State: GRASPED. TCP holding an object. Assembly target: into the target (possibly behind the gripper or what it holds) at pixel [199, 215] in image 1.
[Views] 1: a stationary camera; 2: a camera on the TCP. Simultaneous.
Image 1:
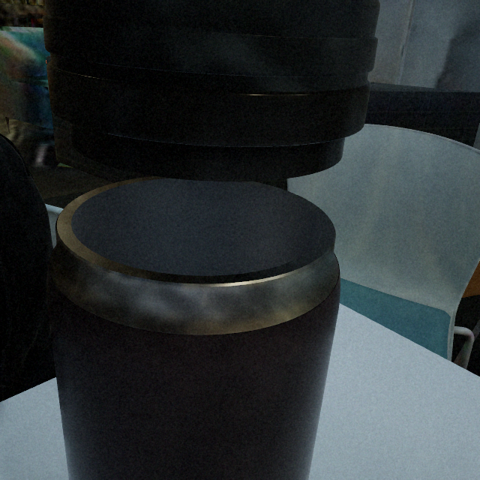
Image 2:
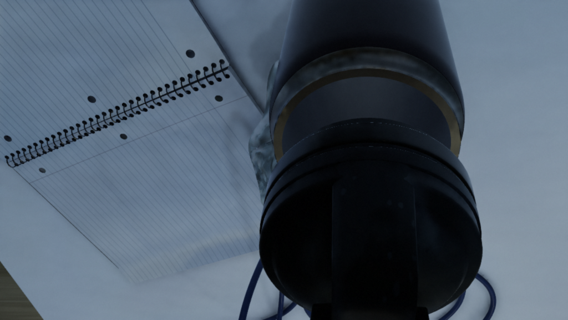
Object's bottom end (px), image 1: (210, 140)
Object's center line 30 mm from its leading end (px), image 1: (214, 15)
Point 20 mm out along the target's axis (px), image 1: (201, 147)
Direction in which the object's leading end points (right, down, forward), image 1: [-0.06, 0.91, 0.42]
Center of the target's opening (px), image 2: (364, 148)
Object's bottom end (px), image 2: (366, 190)
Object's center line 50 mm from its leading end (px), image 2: (368, 295)
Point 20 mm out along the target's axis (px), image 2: (364, 180)
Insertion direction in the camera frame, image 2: [0.11, -0.64, 0.76]
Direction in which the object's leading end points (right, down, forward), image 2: [0.11, -0.64, 0.76]
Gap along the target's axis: 23 mm
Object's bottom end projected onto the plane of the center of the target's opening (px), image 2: (366, 153)
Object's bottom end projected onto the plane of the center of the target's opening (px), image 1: (207, 218)
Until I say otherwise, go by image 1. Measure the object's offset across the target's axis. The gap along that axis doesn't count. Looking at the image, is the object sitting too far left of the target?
No
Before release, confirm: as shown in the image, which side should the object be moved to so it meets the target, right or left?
Left
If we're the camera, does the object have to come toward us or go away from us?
away from us
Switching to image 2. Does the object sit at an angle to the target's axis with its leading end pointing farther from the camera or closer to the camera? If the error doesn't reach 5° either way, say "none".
none
